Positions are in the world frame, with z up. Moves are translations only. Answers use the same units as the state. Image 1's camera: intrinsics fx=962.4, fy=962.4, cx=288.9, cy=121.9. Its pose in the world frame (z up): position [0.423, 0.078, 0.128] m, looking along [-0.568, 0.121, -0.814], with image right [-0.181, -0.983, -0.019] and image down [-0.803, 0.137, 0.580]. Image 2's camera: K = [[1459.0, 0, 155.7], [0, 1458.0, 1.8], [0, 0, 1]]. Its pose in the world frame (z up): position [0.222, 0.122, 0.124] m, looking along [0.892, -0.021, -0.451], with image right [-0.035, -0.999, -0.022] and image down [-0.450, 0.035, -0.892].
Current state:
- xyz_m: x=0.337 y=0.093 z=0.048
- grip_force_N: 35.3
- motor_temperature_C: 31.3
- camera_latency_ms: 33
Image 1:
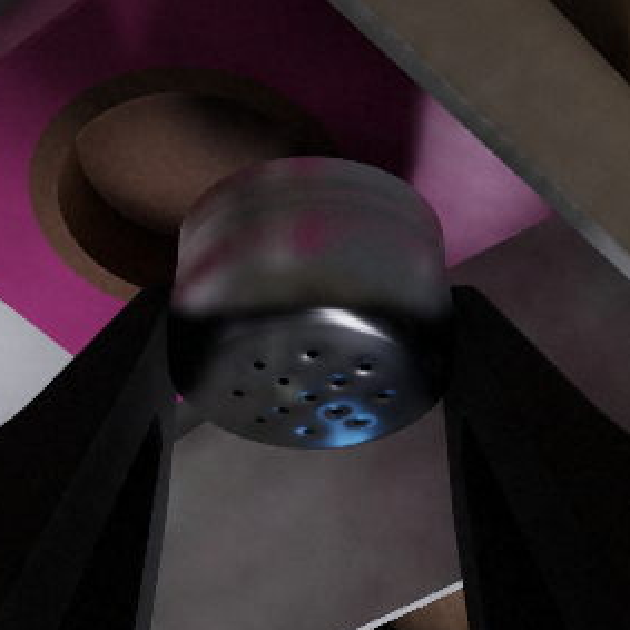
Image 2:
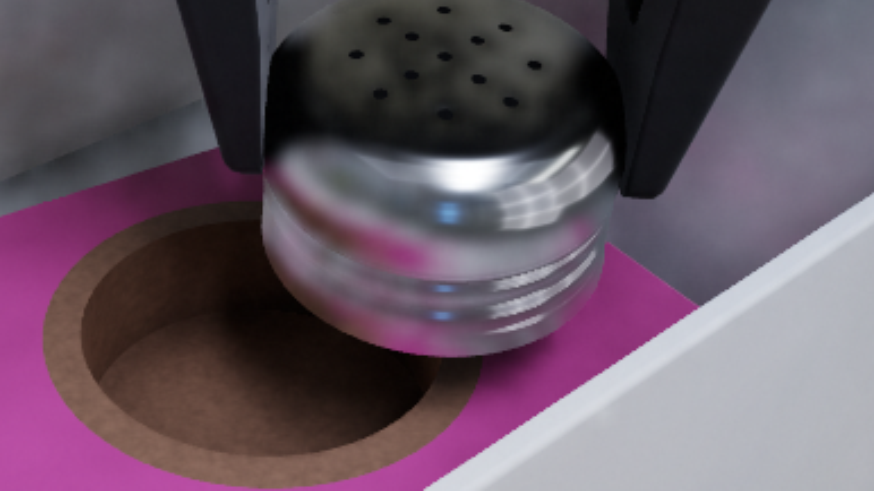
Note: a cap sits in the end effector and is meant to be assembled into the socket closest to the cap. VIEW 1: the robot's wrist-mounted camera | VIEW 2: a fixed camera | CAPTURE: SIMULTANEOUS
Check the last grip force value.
35.3 N
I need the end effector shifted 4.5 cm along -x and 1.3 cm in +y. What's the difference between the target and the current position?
x=-0.045 y=0.013 z=0.000
